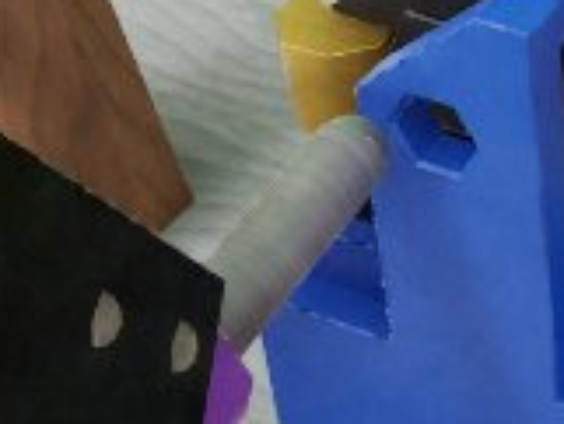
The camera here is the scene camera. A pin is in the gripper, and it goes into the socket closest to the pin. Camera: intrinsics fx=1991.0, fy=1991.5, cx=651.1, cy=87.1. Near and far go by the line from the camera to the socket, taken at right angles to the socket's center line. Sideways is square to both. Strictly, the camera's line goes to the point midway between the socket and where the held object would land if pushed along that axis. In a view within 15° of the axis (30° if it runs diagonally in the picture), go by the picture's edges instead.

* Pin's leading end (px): (364, 138)
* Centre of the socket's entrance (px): (434, 136)
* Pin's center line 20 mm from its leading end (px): (249, 276)
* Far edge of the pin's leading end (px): (349, 153)
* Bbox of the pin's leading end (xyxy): [332, 109, 395, 166]
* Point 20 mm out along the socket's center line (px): (316, 261)
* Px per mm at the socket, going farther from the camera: 6.4
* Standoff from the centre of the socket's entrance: 4 mm
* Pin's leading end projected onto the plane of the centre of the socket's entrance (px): (384, 117)
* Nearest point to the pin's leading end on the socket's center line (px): (414, 157)
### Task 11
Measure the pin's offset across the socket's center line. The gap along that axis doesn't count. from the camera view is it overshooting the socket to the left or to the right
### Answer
to the left
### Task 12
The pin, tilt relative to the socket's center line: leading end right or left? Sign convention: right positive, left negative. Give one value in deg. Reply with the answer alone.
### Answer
-4
